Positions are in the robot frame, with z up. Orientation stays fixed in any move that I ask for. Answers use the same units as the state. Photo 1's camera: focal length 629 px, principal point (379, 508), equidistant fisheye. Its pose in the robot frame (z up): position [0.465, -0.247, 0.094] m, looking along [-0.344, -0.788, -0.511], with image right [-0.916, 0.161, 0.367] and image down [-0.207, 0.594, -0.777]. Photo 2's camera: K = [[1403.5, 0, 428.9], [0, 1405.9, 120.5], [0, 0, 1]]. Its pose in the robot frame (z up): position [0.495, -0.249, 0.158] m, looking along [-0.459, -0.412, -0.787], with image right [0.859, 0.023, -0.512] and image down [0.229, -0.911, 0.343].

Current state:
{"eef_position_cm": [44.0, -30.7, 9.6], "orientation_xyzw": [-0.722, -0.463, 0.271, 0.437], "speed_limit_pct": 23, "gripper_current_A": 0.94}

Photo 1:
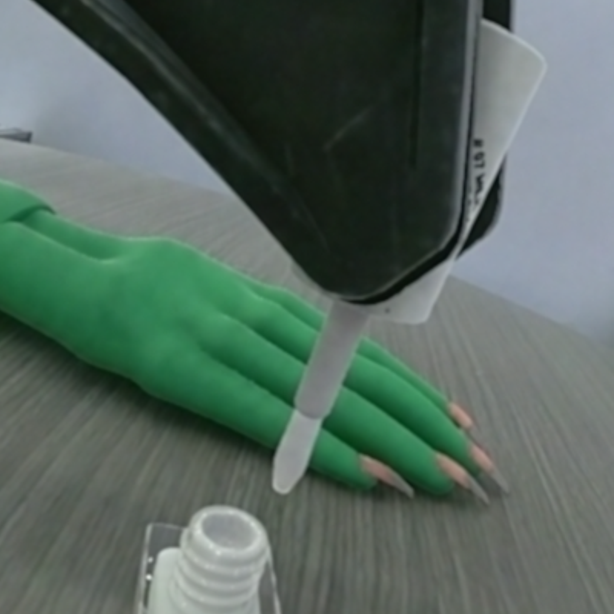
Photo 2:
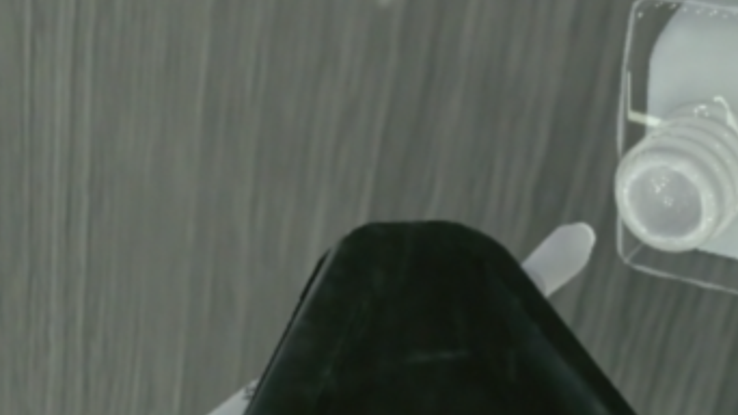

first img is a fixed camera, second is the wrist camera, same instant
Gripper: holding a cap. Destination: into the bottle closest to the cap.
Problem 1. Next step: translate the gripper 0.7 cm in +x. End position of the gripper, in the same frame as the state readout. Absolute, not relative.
[44.7, -30.7, 9.6]
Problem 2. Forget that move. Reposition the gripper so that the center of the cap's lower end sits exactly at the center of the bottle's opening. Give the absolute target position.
[44.5, -30.5, 8.9]
